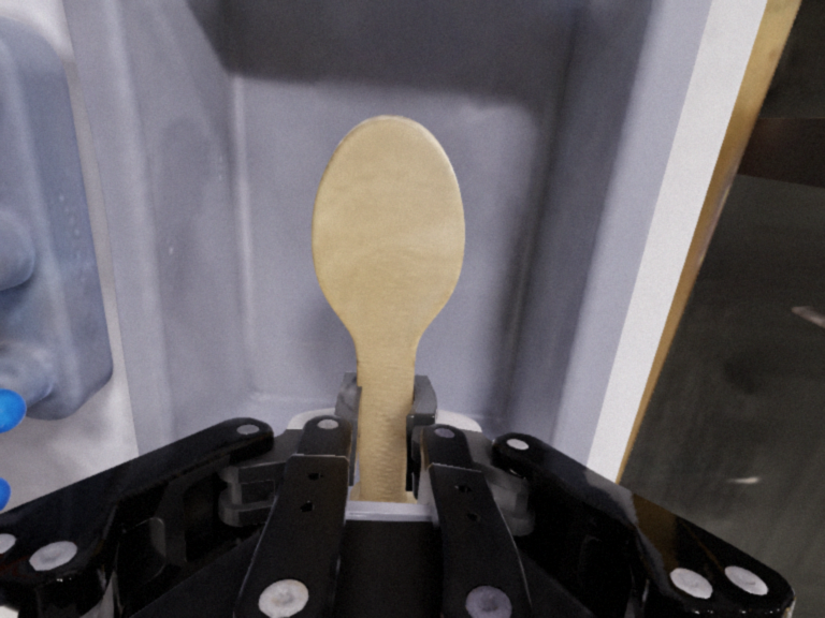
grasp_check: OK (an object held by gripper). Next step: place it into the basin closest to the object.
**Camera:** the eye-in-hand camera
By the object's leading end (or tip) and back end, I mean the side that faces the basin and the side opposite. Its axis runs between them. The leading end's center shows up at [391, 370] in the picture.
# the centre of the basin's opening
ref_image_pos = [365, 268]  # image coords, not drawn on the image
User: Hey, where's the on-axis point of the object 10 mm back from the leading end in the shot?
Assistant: [390, 391]
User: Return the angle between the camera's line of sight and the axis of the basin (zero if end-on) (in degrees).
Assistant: 19°
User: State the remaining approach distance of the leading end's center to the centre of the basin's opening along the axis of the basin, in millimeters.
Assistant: 20.2 mm
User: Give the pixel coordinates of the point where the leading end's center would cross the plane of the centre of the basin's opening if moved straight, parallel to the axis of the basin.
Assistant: [396, 344]
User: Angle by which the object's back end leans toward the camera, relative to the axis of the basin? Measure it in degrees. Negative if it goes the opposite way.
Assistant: -9
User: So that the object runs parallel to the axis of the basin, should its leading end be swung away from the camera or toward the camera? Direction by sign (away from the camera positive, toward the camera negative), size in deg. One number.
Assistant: 9
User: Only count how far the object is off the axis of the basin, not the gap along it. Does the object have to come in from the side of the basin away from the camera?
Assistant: Yes
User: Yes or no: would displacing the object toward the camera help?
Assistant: Yes
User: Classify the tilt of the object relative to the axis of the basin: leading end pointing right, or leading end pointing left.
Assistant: Left
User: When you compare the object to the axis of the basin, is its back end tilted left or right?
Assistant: Right
